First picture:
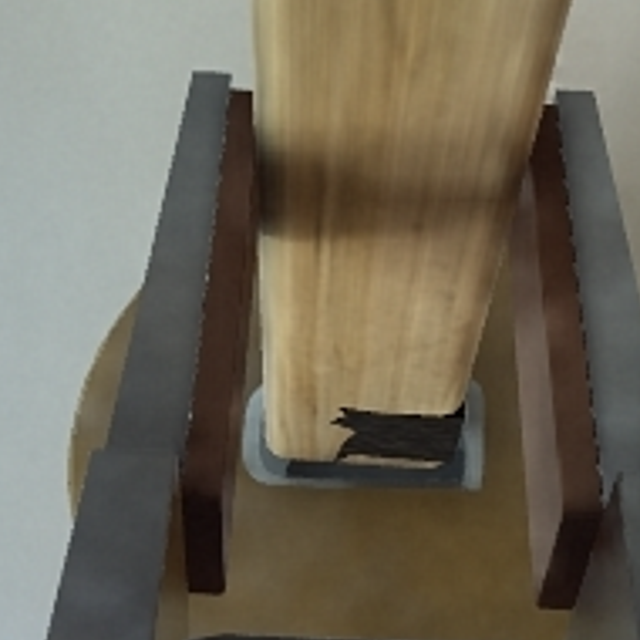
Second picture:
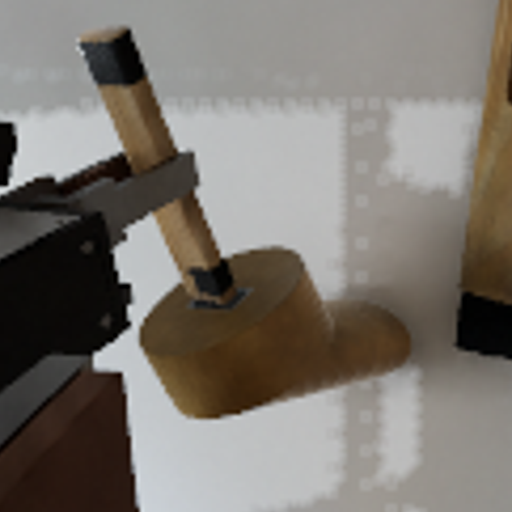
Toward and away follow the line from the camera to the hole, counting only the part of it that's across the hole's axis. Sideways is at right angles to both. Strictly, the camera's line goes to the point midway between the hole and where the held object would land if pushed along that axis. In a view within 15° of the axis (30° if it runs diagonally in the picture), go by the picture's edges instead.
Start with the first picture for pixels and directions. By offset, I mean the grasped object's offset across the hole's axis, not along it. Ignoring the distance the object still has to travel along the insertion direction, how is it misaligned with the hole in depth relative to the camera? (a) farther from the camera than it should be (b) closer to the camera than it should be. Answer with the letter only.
b

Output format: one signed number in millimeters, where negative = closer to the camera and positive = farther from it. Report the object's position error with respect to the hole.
-1

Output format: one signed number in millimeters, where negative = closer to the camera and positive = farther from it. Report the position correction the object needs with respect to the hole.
1

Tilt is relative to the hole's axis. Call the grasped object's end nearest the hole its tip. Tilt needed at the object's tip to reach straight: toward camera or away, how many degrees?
Toward, 4°

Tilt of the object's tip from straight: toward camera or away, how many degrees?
Away, 4°

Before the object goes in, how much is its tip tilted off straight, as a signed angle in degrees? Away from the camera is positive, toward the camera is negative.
+4°

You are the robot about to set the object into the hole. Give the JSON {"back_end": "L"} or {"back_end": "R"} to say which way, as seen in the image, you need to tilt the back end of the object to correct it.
{"back_end": "L"}
